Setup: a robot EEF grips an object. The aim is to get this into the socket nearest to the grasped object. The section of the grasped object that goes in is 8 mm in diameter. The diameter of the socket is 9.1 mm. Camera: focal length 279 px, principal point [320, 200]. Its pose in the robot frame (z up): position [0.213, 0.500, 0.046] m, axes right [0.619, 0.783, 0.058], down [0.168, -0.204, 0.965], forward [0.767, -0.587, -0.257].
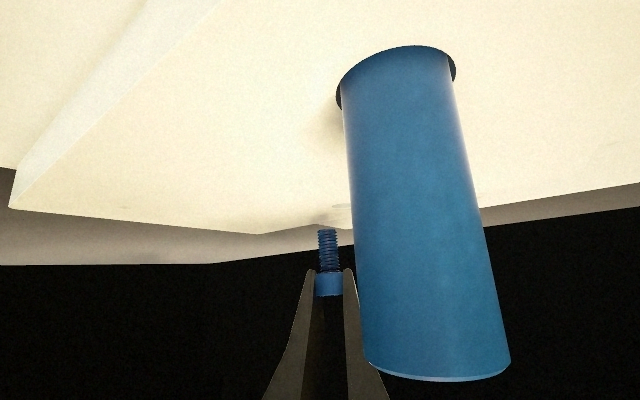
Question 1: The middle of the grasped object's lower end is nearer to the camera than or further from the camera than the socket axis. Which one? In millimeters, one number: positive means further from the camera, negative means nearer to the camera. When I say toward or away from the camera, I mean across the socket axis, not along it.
4.6
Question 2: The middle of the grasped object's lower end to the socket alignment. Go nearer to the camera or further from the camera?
Nearer
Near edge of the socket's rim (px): [343, 203]
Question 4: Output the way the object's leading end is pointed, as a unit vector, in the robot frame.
[0.05, -0.05, -1.00]
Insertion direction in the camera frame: [-0.06, -0.96, 0.26]
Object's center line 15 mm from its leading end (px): [329, 268]
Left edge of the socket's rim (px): [331, 207]
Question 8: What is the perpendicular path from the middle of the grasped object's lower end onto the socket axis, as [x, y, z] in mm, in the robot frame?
[0.4, 8.7, 0.0]
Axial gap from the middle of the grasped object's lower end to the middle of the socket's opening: 8.9 mm
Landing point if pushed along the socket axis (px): [325, 210]
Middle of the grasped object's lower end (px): [327, 231]
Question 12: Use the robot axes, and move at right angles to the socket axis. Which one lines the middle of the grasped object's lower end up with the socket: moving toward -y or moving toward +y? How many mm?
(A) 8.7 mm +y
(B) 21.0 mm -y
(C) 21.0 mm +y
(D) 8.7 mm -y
A
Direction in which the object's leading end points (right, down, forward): [-0.07, -0.94, 0.32]
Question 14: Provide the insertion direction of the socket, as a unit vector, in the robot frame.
[0.00, 0.00, -1.00]
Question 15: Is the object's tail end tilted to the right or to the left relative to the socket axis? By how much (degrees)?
Right, 1°
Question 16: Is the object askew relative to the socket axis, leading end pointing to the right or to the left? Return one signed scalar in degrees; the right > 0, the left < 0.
-1
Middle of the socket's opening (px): [343, 206]
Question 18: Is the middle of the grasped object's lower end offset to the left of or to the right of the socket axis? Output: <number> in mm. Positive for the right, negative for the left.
-7.3
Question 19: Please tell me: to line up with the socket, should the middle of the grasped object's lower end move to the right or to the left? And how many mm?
Right, 7.3 mm
